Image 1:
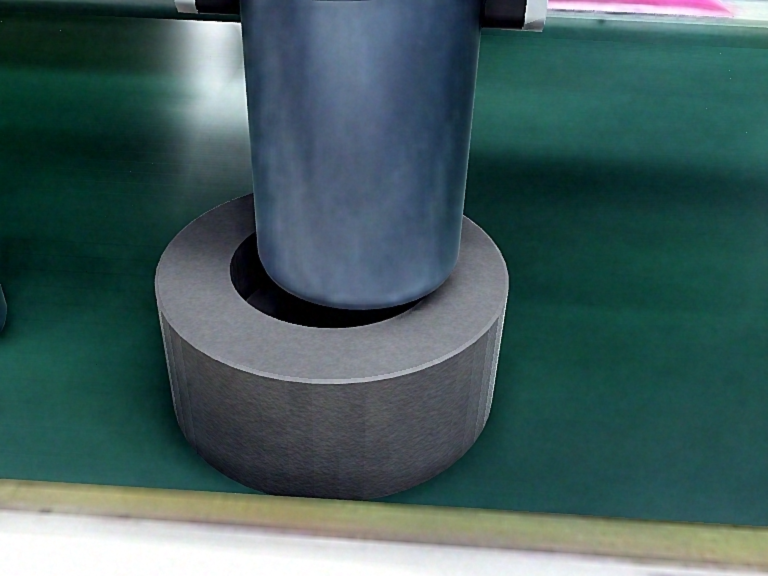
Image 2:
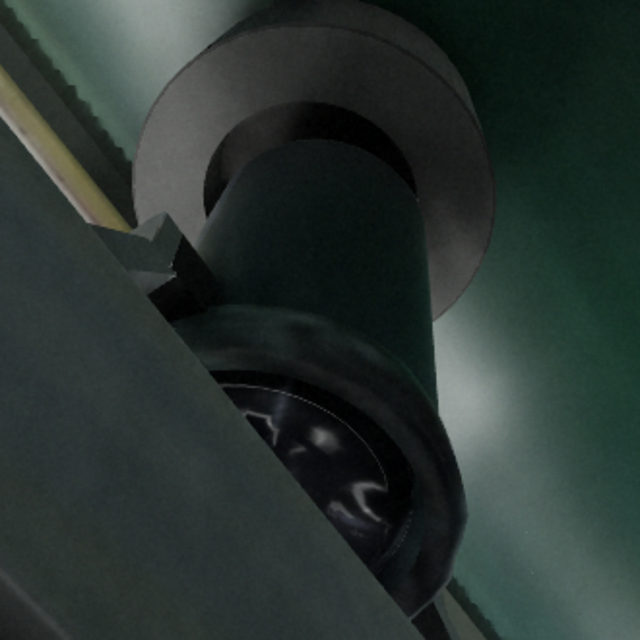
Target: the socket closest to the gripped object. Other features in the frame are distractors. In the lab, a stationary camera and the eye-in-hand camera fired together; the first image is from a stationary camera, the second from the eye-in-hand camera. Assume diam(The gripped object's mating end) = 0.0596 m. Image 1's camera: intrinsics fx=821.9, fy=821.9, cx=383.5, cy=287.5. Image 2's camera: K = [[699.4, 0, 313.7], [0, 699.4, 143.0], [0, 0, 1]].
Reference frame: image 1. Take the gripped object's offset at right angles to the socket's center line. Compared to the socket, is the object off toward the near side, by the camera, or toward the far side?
Toward the near side, 1.2 mm.
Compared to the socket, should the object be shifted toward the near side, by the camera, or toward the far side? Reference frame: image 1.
Toward the far side, 1.2 mm.
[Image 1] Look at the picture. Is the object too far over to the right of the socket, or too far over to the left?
right
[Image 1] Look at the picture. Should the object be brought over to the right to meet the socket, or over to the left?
left
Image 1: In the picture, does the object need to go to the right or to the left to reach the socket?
It needs to go to the left.
